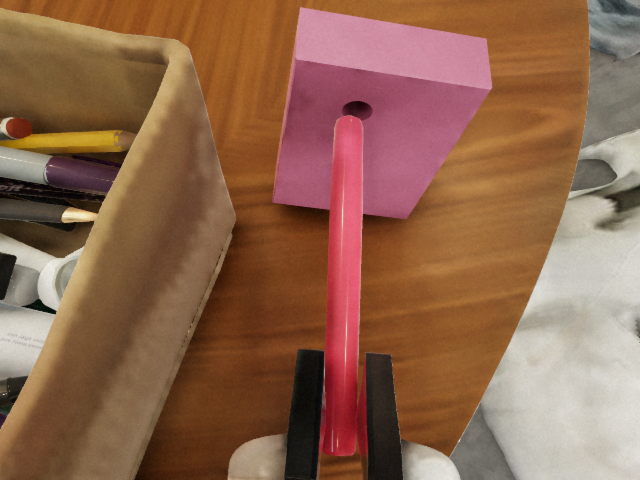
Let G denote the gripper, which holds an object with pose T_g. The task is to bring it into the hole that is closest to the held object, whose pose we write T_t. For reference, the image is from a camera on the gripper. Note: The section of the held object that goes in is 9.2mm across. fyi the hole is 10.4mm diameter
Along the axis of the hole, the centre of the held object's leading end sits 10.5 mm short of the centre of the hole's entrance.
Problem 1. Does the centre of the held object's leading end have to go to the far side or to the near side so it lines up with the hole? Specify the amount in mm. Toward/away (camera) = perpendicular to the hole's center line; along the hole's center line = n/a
Far side, 9 mm

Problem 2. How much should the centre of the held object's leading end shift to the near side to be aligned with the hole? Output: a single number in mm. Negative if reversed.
-9

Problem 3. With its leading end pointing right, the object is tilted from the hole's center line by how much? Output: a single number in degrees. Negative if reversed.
0

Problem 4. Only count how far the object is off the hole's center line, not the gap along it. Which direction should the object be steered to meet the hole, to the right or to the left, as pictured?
It should be steered to the right.

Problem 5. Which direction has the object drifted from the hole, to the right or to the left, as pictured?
It has drifted to the left.

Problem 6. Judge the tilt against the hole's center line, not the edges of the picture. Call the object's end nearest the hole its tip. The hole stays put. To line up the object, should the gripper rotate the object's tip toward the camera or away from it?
Rotate the tip 11° away from the camera.

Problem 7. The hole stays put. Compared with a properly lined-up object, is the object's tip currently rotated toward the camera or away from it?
The tip is rotated 11° toward the camera.
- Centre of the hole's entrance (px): [357, 111]
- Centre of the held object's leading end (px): [349, 119]
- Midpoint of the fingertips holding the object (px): [341, 374]
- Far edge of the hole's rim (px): [356, 121]
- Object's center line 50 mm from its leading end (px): [344, 276]
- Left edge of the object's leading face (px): [336, 118]
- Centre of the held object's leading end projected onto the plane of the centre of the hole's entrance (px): [349, 93]
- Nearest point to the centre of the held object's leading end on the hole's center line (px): [356, 136]
